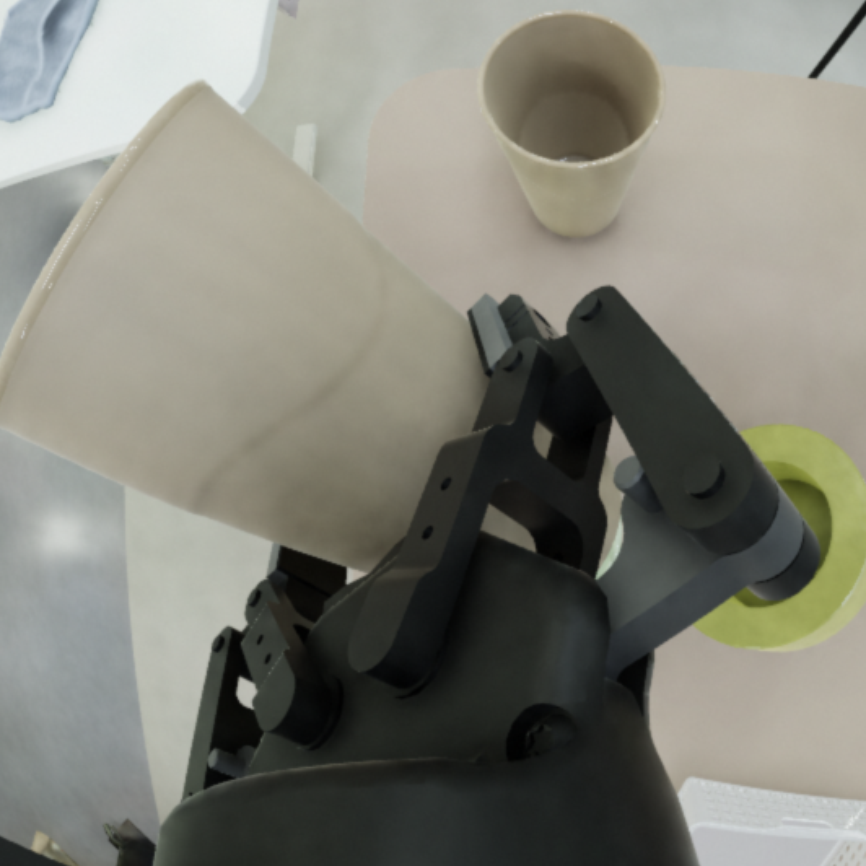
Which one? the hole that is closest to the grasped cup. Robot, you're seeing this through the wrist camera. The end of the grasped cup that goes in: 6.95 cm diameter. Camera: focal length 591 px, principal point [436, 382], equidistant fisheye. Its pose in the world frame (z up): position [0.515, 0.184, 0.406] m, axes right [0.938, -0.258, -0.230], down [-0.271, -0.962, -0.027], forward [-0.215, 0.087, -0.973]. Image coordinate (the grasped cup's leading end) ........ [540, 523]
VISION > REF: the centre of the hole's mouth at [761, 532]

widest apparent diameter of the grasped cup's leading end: 190 px
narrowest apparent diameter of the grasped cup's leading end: 138 px
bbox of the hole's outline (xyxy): [695, 461, 831, 607]
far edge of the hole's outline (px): [703, 506]
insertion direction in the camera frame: [0.72, 0.40, 0.56]
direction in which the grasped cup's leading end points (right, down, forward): [0.70, 0.49, 0.51]
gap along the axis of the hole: 137.6 mm
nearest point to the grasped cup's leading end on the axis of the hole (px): [632, 444]
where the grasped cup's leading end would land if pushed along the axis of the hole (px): [698, 582]

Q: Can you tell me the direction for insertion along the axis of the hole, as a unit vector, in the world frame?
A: [0.45, -0.52, -0.73]

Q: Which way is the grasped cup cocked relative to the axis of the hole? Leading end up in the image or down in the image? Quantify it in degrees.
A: down, 5 deg

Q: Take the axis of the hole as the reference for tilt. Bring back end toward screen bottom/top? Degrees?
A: Toward screen bottom, 5°

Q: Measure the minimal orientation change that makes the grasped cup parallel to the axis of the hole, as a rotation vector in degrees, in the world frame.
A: [5, 0, 3]

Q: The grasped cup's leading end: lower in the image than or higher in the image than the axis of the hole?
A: lower

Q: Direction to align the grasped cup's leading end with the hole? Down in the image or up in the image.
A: up

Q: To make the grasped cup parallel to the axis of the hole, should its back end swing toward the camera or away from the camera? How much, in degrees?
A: toward, 3 deg

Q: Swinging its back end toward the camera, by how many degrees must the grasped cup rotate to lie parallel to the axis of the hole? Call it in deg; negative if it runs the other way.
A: 3

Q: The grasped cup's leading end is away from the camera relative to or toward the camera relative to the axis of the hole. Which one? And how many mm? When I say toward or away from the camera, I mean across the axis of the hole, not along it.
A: away, 19.4 mm
